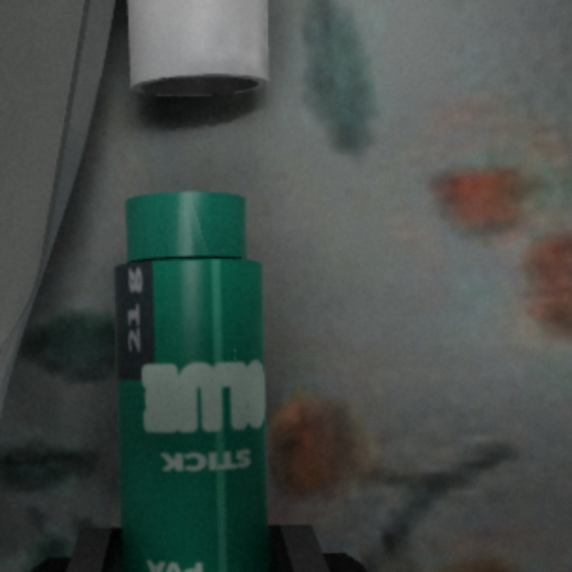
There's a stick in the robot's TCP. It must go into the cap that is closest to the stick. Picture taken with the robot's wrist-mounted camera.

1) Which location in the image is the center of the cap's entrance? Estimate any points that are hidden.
[199, 86]
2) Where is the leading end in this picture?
[185, 200]
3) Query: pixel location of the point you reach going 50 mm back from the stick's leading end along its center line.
[193, 510]
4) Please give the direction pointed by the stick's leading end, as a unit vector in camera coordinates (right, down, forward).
[-0.03, -1.00, -0.06]
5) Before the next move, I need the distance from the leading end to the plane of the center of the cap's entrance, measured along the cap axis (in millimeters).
20.2 mm
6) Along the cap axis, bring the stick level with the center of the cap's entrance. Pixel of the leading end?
[182, 68]
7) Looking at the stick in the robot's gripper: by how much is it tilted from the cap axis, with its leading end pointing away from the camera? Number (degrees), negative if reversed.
+7
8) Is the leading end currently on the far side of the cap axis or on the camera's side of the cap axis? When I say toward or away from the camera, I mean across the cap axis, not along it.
Camera's side
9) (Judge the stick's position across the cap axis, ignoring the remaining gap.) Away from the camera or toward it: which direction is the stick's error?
Toward the camera.
